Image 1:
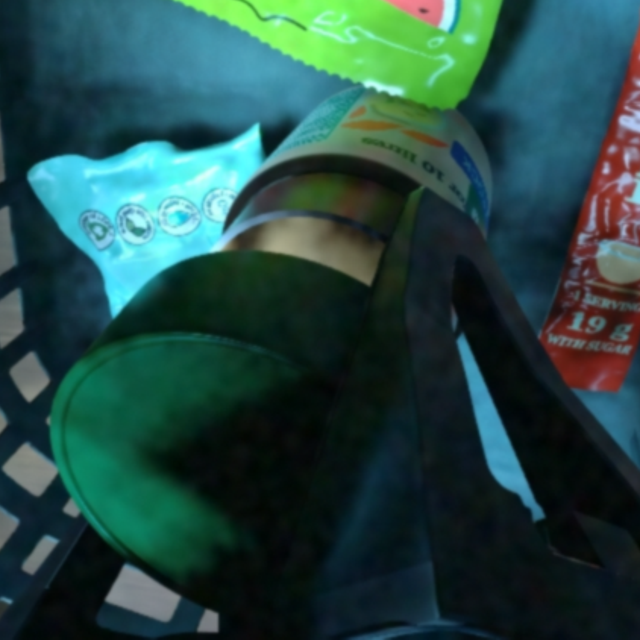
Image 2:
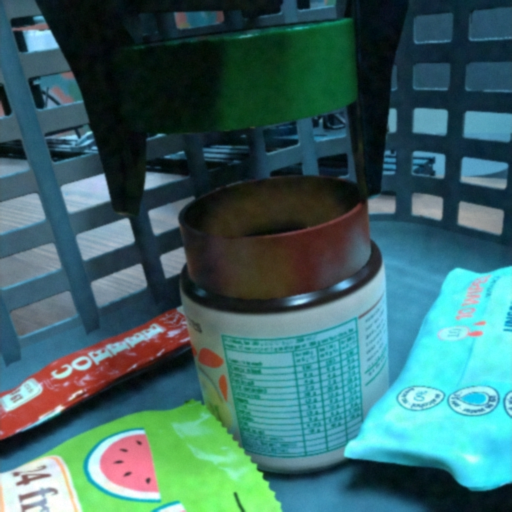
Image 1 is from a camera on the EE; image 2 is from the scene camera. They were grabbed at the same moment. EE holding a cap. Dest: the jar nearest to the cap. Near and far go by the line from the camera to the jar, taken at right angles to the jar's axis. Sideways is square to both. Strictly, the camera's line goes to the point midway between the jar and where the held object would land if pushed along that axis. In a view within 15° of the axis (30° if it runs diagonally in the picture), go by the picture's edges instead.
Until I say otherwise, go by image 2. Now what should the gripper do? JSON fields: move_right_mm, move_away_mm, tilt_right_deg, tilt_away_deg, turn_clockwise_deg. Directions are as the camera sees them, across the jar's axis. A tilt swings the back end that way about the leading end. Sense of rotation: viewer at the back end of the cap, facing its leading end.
{"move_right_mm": 5.4, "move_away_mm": 1.3, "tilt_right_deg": -1, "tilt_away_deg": 0, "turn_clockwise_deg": 0}
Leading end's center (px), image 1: [285, 408]
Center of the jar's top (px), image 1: [319, 326]
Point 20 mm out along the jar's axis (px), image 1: [290, 388]
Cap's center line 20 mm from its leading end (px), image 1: [241, 500]
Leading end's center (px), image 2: [240, 108]
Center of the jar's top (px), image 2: [271, 202]
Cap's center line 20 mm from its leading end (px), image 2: [231, 34]
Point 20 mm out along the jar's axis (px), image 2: [263, 139]
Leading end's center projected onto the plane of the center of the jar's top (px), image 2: [254, 206]
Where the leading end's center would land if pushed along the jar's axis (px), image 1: [330, 310]

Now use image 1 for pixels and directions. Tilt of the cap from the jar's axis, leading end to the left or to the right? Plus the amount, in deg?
0°
